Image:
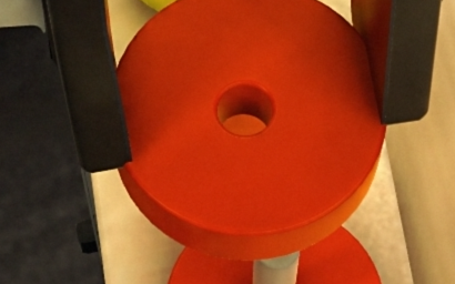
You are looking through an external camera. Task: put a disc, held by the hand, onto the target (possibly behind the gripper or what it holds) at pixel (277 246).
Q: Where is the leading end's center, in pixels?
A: [246, 135]

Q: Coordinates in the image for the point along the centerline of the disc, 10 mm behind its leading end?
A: [248, 105]

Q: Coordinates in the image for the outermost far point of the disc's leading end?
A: [255, 16]

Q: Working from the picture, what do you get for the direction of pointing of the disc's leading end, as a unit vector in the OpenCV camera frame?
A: [0.01, 0.35, 0.94]

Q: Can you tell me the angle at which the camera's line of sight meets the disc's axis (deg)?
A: 23.9

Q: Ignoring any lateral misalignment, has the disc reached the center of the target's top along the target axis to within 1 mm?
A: no

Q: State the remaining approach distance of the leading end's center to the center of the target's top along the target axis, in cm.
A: 2.45 cm

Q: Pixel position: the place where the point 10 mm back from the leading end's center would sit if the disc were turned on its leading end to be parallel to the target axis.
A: [247, 106]

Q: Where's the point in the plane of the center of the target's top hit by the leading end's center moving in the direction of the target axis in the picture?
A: [244, 198]

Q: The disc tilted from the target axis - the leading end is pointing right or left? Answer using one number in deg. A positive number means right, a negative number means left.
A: -0.4

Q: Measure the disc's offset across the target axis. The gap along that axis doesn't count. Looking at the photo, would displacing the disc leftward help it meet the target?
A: No

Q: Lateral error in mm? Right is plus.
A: -5.4 mm

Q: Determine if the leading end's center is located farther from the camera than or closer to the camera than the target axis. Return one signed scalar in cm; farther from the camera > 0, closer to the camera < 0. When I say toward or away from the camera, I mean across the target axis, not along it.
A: 0.73
